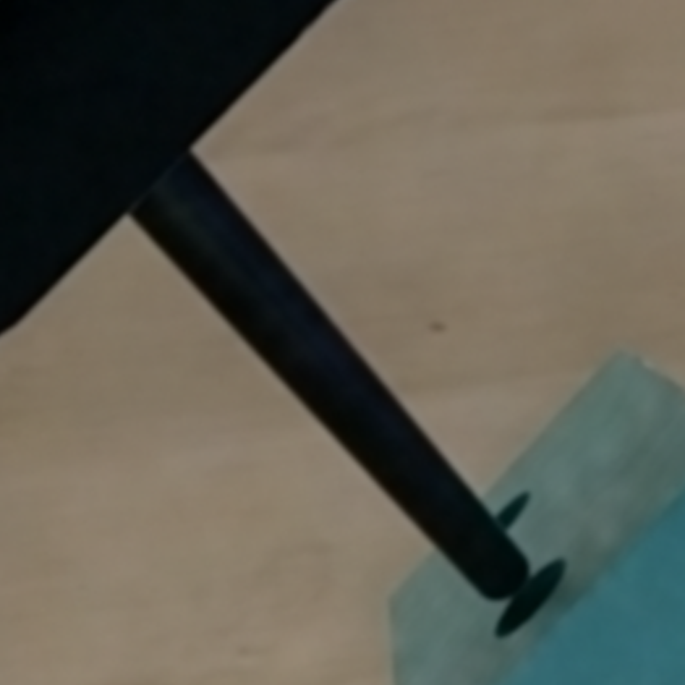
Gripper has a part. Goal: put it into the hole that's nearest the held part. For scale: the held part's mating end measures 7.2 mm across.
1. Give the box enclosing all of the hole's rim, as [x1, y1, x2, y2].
[494, 557, 566, 639]

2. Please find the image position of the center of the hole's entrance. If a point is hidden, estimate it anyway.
(530, 597)

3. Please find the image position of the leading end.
(511, 585)

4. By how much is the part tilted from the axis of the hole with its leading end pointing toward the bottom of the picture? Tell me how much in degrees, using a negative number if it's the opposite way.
7

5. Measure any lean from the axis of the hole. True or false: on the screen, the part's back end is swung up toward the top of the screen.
True

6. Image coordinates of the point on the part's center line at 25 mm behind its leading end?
(365, 418)

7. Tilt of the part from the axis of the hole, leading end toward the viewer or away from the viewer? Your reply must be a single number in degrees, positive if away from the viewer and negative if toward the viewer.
20

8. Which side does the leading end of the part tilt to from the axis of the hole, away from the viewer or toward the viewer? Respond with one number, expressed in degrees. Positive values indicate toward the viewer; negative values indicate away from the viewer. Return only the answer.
-20

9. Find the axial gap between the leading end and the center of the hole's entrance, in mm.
2.6

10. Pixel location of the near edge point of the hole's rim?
(541, 607)
